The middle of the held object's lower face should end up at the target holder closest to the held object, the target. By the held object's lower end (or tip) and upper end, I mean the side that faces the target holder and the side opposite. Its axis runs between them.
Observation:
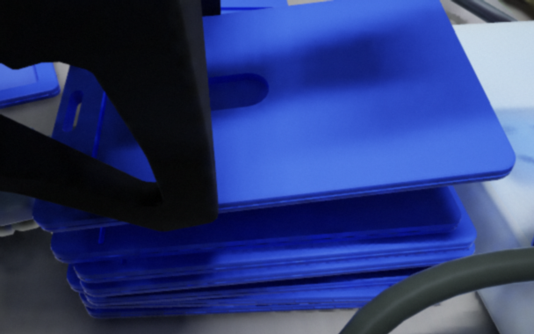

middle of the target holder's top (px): (256, 146)
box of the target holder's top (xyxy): [44, 75, 469, 257]
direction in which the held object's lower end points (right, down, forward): [0.07, 0.57, 0.82]
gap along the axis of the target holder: 21 mm
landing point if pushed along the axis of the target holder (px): (262, 155)
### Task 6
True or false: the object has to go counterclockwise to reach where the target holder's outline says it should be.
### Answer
True.
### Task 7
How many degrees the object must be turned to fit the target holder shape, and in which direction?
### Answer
3° counterclockwise
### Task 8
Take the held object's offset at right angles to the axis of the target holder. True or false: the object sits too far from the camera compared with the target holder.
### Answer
False
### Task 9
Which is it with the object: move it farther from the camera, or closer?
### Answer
Move it farther from the camera, 4 mm.
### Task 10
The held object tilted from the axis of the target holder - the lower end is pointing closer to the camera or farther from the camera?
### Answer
farther
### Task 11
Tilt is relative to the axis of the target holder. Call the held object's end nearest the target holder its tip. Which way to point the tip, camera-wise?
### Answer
Toward the camera.
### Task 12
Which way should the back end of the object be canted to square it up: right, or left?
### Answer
It should be canted right.
